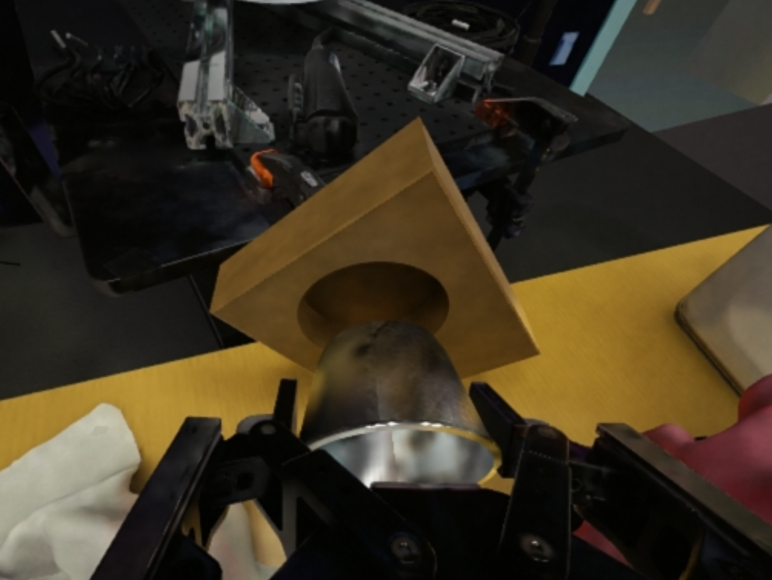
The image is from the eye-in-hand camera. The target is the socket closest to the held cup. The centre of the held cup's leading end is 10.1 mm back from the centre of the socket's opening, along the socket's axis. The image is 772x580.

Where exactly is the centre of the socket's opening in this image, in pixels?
(372, 318)

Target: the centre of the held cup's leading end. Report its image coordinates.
(380, 358)

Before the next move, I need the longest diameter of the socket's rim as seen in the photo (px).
152 px

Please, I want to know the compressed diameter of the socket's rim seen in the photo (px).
95 px

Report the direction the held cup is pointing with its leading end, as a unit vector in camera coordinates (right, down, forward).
[0.00, -0.78, 0.63]

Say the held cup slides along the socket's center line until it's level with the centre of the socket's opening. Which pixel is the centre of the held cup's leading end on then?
(378, 341)

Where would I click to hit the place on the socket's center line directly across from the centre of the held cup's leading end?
(373, 336)

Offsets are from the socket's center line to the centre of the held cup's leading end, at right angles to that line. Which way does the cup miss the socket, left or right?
right

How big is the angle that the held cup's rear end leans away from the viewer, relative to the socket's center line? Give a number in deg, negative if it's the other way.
-5.4

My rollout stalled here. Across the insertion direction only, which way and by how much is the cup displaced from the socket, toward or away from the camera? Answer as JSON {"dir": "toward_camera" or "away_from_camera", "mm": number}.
{"dir": "away_from_camera", "mm": 19}

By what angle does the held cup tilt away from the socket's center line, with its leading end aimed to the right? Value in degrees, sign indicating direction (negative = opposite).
-0.4
